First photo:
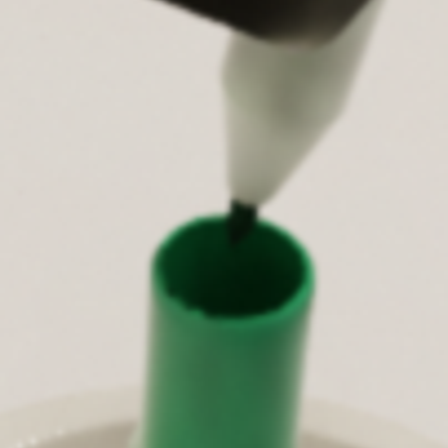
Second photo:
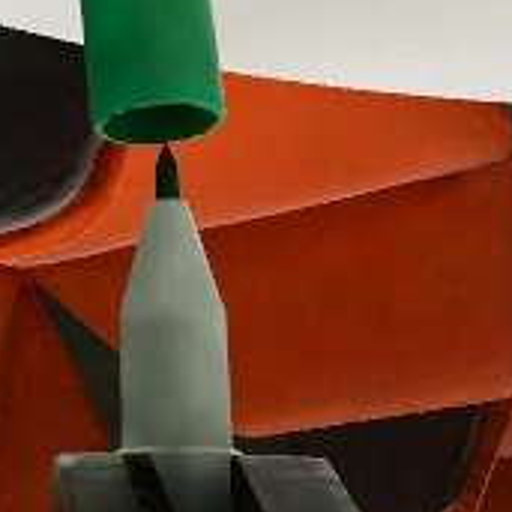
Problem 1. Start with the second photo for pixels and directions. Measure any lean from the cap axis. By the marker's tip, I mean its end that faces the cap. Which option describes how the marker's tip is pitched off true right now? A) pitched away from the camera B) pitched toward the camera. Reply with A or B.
B
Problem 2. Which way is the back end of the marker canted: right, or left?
It's canted left.
